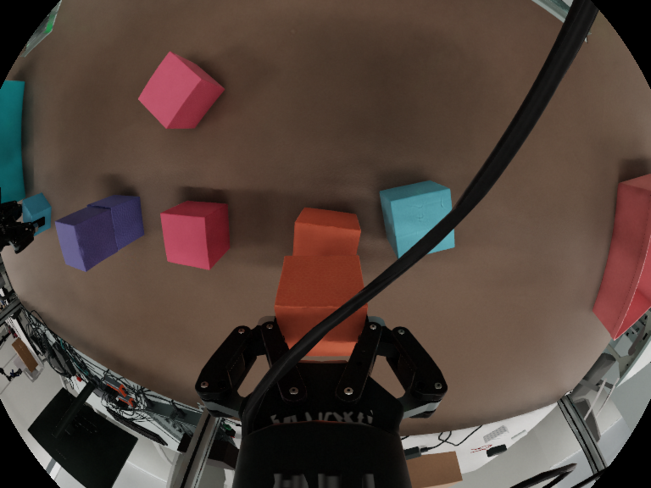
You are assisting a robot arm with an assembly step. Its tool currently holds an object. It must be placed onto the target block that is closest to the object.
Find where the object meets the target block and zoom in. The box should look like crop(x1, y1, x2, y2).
crop(230, 200, 400, 370)
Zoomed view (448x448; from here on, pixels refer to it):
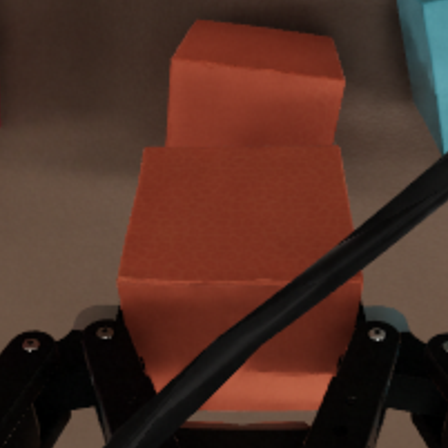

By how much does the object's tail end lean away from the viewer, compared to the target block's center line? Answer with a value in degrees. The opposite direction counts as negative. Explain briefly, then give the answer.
If it were straight, the object would be seen about 32° from end-on
It's seen about 42° from end-on
Its tail end leans 42 - 32 = 10° away from the viewer, so its leading end points toward the viewer
So: 10

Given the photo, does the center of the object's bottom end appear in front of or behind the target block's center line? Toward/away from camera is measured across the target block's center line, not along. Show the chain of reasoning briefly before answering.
Leading end at (242, 216), target block at (248, 152)
Gap along the axis ≈ 22.3 mm
Pushed straight on, it lands at (246, 184)
Its miss has a component of 32.3 px away from the viewer
Scale that way ≈ 2.45 px/mm
Offset = 32.3 / 2.45 = 13.2 mm
So: behind

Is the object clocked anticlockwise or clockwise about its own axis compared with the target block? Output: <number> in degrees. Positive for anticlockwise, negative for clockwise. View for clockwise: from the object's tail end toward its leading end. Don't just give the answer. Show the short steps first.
Across its leading end, its midline runs from (151, 216) to (333, 215)
Matched to the target block, that would run from (150, 208) to (332, 222)
So it's rolled about 6° anticlockwise
So: 6

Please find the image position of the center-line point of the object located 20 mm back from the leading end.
(242, 258)

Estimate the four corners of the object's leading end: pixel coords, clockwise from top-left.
(142, 144), (341, 143), (327, 275), (158, 276)

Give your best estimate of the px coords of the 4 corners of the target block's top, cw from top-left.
(170, 57), (346, 79), (317, 235), (160, 216)

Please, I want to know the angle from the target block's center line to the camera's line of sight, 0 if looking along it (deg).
26

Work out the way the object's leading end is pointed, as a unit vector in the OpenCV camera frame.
[-0.01, -0.54, 0.84]

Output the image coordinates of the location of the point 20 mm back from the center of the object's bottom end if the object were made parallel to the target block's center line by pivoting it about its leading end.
(238, 250)

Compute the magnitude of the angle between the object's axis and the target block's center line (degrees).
11
